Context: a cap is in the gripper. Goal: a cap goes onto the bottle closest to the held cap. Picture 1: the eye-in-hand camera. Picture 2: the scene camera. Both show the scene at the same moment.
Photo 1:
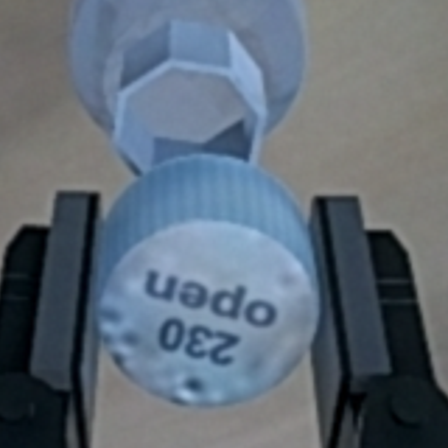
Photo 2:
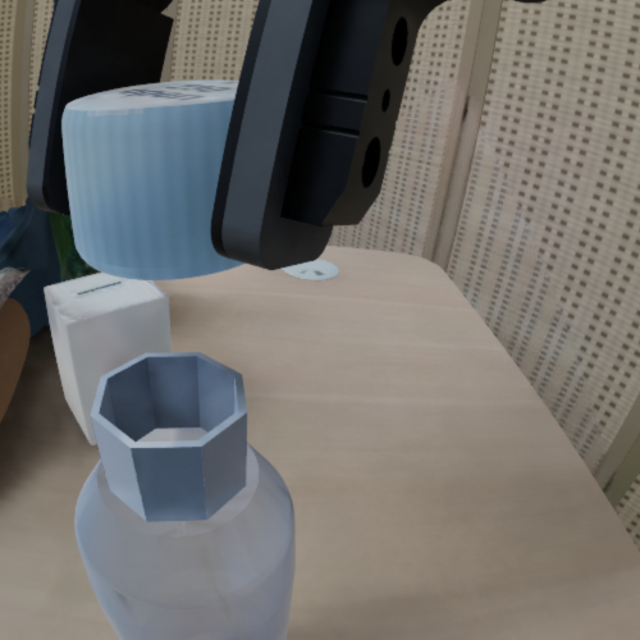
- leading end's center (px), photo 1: (204,249)
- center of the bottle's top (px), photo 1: (188,130)
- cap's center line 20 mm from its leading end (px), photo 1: (207,311)
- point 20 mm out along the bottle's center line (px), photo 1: (188,187)
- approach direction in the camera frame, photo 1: [-0.01, -0.41, 0.91]
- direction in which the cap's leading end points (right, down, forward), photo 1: [-0.02, -0.30, 0.95]
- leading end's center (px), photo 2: (180,229)
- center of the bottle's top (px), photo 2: (169,394)
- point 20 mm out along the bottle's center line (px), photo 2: (162,288)
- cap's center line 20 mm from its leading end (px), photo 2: (174,105)
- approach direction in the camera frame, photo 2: [-0.13, 0.84, 0.52]
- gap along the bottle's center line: 27 mm
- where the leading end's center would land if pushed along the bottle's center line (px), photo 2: (183,368)
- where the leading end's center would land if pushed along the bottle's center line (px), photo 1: (202,167)
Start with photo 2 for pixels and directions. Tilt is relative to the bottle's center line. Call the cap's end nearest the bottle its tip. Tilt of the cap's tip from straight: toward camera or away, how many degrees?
Away, 5°
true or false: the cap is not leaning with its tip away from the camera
false
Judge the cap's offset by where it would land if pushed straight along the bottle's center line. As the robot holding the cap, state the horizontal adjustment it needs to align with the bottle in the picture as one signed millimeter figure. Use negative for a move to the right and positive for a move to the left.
+3 mm
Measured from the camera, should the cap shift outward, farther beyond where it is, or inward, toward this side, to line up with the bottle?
Inward
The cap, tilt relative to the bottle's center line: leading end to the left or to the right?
right
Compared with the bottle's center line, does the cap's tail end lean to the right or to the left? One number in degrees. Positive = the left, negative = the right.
5
